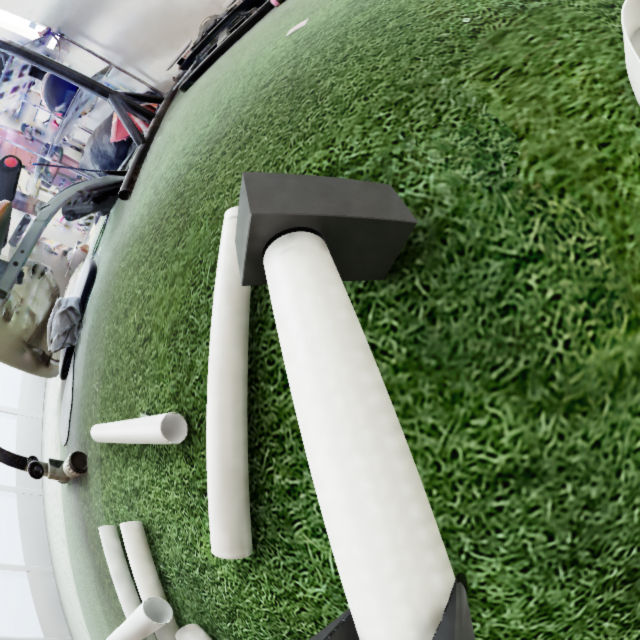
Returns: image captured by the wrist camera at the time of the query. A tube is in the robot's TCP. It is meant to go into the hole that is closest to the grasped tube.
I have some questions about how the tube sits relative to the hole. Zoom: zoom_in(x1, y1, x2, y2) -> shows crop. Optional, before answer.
zoom_in(120, 170, 500, 550)
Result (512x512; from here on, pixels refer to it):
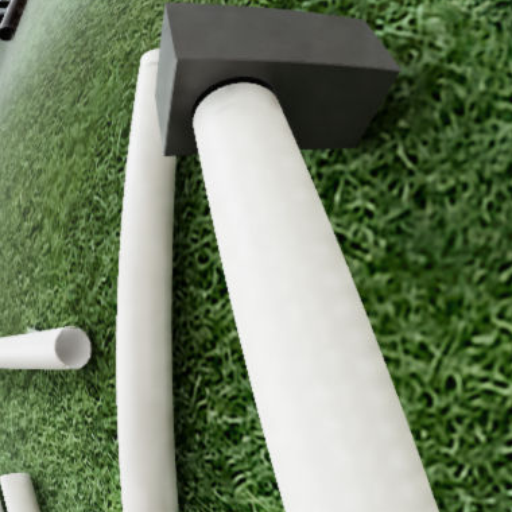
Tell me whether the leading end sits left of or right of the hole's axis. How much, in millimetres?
0.1 mm left
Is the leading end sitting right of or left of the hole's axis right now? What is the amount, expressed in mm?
0.1 mm left
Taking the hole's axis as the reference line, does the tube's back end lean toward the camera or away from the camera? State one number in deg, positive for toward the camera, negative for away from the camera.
6
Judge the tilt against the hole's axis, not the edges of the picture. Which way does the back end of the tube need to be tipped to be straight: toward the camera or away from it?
The back end needs to be tipped away from the camera.
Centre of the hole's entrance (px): [235, 110]
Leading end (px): [237, 118]
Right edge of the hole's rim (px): [277, 97]
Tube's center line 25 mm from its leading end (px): [254, 172]
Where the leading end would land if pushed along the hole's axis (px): [234, 109]
